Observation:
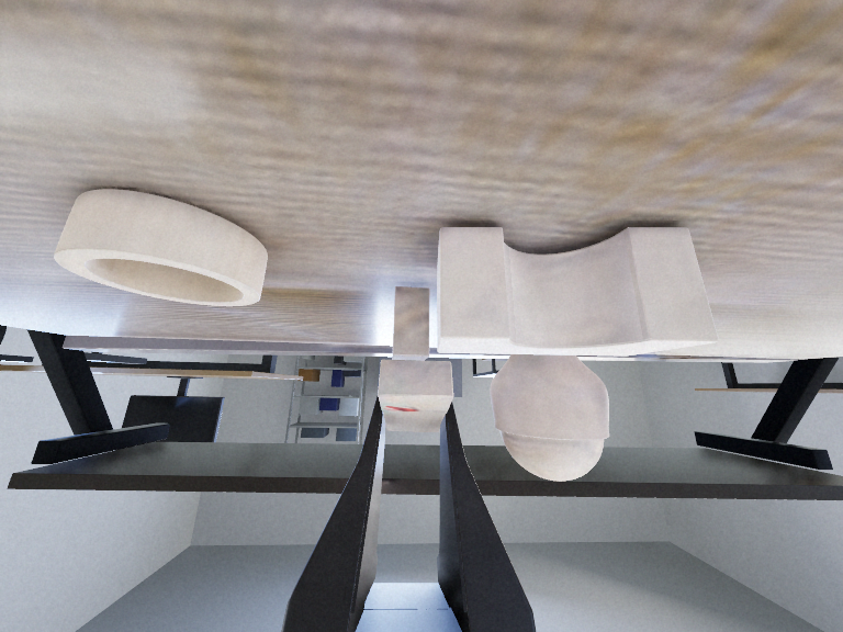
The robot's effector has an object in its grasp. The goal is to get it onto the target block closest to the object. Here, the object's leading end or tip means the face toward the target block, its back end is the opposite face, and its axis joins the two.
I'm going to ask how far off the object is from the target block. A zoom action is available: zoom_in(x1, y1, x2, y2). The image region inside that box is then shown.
zoom_in(360, 330, 490, 460)
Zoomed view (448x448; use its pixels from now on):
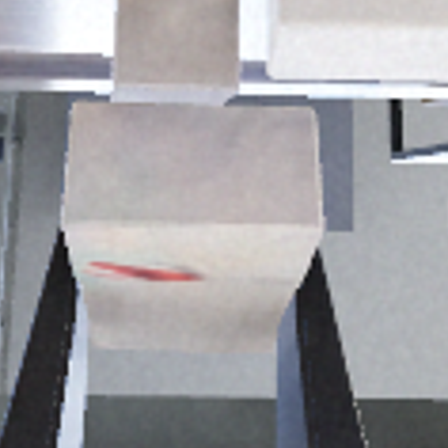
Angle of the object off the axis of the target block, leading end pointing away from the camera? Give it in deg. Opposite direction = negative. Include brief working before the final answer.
If it were straight, the object would be seen about 90° from end-on
It's seen about 70° from end-on
Its back end leans 90 - 70 = 20° toward the camera, so its leading end points away from the camera
Final answer: 20
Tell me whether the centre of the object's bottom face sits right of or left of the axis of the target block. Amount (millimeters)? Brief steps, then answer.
Leading end at (186, 193), target block at (163, 111)
Gap along the axis ≈ 11.4 mm
Pushed straight on, it lands at (189, 112)
Its miss has a component of 26.1 px right
Scale that way ≈ 6.88 px/mm
Offset = 26.1 / 6.88 = 3.8 mm
Final answer: 3.8 mm right
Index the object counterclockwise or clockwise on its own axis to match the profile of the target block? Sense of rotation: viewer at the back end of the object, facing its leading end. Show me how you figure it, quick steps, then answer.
Across its leading end, its midline runs from (84, 189) to (288, 197)
Matched to the target block, that would run from (84, 186) to (287, 199)
So it's rolled about 4° counterclockwise
Final answer: Clockwise
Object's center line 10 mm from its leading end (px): (183, 264)
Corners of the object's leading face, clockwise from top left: (66, 95), (316, 105), (268, 260), (97, 254)
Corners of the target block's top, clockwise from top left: (108, 86), (243, 91), (198, 127), (109, 124)
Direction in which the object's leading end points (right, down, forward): [0.02, -0.82, 0.57]
